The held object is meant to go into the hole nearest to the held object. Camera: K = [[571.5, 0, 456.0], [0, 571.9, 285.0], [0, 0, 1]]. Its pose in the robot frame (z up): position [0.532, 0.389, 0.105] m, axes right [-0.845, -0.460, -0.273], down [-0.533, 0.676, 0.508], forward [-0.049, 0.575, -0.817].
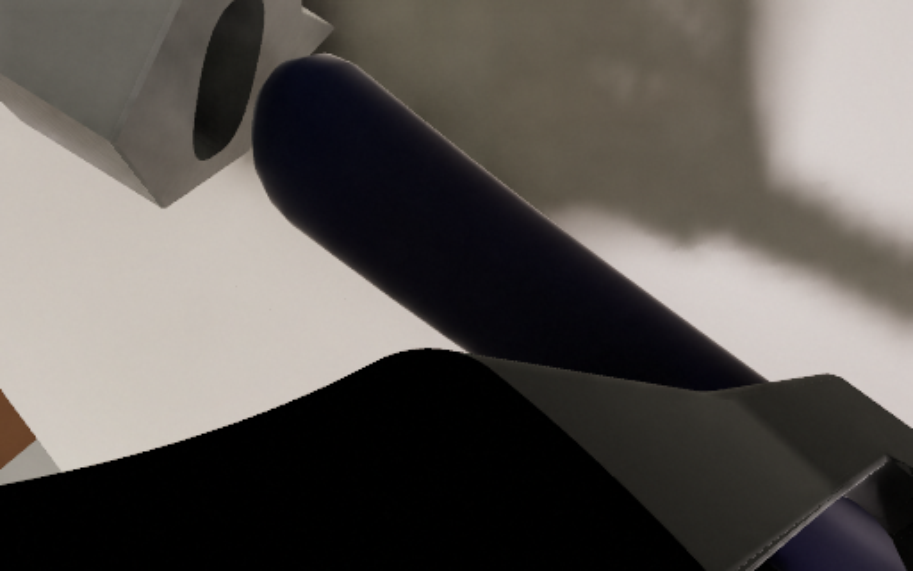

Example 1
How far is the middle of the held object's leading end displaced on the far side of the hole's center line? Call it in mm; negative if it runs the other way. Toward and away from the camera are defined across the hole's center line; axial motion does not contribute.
0.3
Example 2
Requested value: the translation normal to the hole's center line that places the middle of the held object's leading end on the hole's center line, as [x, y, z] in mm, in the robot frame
[0.0, -0.4, 0.1]
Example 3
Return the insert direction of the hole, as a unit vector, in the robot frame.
[1.00, 0.00, 0.00]
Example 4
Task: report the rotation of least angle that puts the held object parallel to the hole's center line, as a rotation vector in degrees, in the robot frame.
[0, -16, -6]
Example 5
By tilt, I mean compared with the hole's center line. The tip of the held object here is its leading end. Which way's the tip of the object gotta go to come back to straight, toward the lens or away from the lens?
Toward
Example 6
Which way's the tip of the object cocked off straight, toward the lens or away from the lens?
Away
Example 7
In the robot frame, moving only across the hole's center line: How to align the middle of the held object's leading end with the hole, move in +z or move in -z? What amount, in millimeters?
+z, 0.1 mm
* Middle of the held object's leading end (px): x=270, y=112
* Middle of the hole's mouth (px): x=228, y=83
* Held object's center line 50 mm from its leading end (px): x=550, y=319
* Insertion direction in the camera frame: [-0.84, -0.53, -0.05]
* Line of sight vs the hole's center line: 65 deg
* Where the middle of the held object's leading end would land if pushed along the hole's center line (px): x=228, y=85
